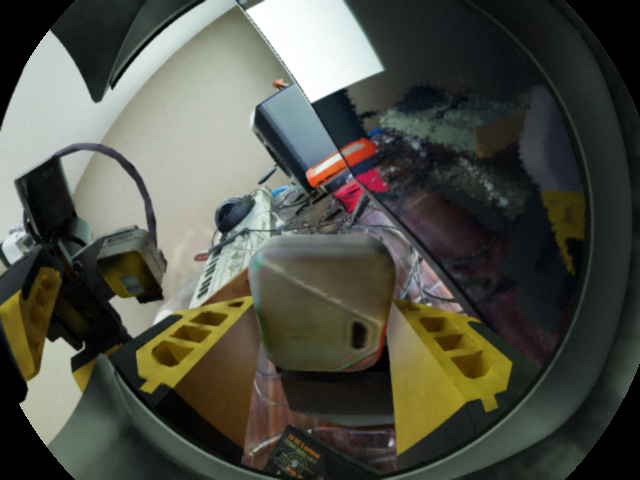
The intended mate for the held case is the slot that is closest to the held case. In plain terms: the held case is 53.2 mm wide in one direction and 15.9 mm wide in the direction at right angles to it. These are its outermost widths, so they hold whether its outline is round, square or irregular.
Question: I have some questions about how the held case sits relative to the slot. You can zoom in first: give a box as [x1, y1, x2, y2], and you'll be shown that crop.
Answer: [180, 120, 540, 480]
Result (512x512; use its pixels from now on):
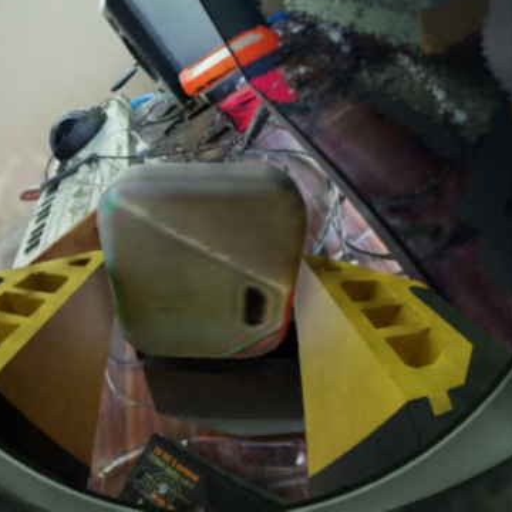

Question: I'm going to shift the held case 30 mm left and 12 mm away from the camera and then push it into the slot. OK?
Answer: No. That move goes the wrong way. Tilt the held case's back end 3° right and 7° towards the camera, pivoting on its leading end. Twist it 3° clockwise, as seen from its back end. Move the held case 30 mm right and 12 mm away from the camera. Then guide it straight in.
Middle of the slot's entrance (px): x=289, y=338
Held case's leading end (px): x=203, y=343
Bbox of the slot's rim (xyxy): [215, 318, 361, 356]
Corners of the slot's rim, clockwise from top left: x=218, y=318, x=352, y=319, x=361, y=354, x=215, y=356
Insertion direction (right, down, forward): [-0.01, 0.86, 0.50]
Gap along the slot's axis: 5 mm
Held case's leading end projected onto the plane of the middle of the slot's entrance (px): x=203, y=350
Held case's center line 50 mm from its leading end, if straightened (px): x=206, y=238
